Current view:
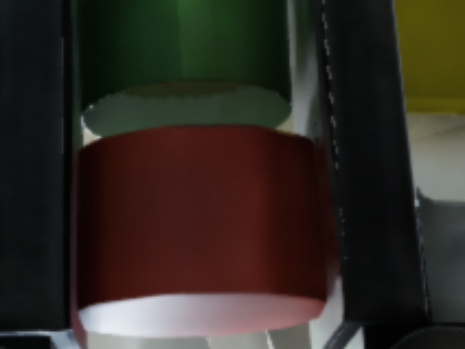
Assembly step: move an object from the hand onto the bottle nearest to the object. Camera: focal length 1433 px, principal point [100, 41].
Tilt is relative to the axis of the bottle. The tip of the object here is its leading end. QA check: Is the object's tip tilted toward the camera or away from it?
The tip is tilted 2° toward the camera.
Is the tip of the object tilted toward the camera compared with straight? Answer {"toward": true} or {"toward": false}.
{"toward": true}
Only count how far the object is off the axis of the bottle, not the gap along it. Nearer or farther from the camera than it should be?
nearer
